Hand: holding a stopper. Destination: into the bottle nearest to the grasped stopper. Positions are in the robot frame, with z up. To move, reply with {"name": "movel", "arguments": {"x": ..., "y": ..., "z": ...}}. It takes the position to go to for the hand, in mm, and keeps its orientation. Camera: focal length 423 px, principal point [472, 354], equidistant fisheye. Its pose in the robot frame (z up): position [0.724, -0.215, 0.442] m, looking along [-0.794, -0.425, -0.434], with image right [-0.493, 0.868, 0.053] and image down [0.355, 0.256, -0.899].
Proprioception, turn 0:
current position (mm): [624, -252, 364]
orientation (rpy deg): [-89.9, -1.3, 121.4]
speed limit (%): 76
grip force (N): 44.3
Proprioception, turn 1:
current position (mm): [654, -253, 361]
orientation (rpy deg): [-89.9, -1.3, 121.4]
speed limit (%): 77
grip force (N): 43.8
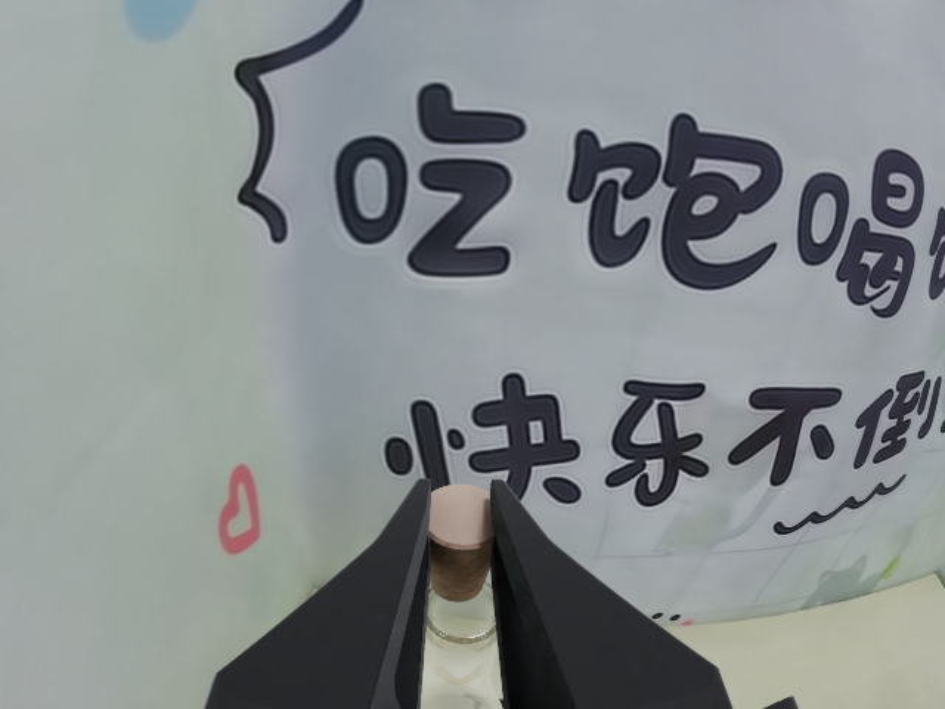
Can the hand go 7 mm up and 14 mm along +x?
{"name": "movel", "arguments": {"x": 668, "y": -253, "z": 368}}
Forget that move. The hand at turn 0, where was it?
[624, -252, 364]
